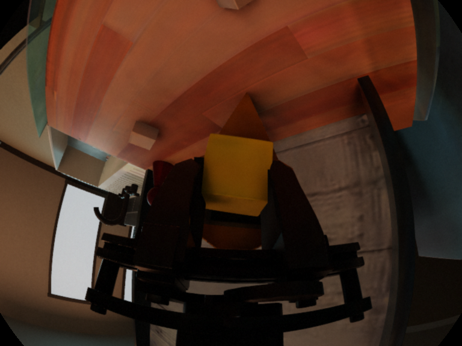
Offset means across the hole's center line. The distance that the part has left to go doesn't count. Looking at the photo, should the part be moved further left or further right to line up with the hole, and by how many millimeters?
Further right, 1.6 mm
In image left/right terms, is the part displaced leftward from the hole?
Yes
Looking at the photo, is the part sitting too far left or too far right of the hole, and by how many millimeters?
Too far left, 1.6 mm
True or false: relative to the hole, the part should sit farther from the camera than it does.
False
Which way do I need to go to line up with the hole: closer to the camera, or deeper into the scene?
Closer to the camera.
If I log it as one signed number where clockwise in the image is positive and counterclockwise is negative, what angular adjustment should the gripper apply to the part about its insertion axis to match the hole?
-2.8°
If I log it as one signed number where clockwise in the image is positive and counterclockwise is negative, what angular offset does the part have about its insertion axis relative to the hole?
2.8°
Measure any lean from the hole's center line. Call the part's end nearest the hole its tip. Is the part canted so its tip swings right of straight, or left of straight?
Left
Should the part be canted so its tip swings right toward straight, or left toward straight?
Right
